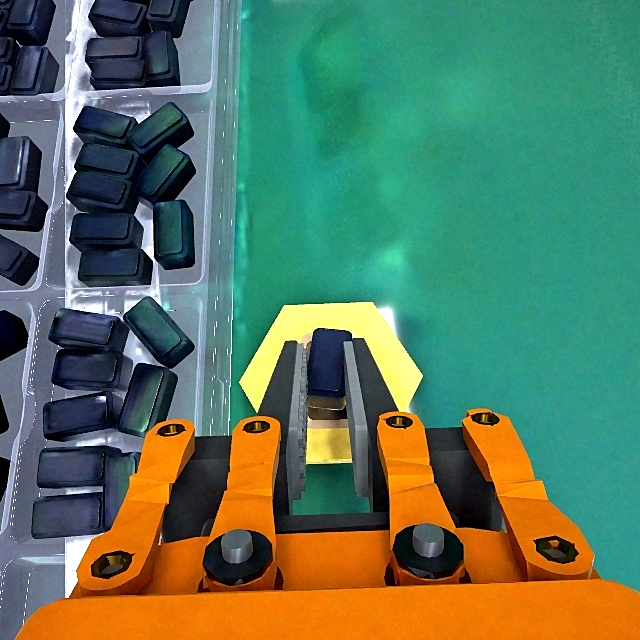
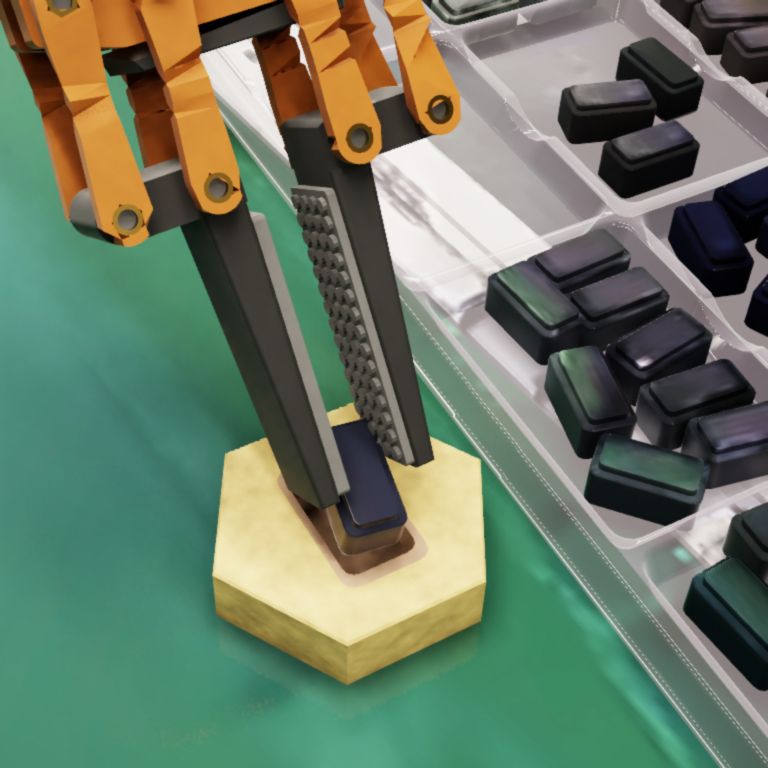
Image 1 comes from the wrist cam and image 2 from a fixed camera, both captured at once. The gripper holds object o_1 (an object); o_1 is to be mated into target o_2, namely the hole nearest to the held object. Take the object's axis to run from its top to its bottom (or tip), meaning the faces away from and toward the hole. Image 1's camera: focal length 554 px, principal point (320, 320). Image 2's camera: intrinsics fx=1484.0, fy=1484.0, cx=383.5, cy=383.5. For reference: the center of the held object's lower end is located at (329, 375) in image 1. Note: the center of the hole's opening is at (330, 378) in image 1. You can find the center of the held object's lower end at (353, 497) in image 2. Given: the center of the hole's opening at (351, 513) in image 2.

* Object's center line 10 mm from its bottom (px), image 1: (328, 362)
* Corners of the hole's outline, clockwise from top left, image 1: (305, 340), (352, 338), (356, 418), (307, 420)
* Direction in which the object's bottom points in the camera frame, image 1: [0.04, 0.52, 0.85]
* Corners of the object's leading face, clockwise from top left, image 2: (304, 453), (363, 439), (403, 542), (342, 559)
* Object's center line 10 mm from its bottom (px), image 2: (358, 478)
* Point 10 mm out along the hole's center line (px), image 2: (351, 486)
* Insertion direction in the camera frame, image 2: [-0.03, 0.67, 0.74]
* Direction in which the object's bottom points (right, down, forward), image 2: [-0.14, 0.49, 0.86]
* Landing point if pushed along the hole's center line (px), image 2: (352, 513)
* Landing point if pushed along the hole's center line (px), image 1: (329, 378)
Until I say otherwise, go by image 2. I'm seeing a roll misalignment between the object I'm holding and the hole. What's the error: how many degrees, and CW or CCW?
9° CW
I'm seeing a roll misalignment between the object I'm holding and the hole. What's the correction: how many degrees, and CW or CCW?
9° CCW
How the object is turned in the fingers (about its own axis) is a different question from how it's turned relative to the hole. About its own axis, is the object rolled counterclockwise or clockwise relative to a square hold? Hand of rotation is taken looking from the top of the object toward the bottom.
Clockwise
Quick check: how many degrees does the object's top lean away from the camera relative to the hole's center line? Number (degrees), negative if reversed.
-13
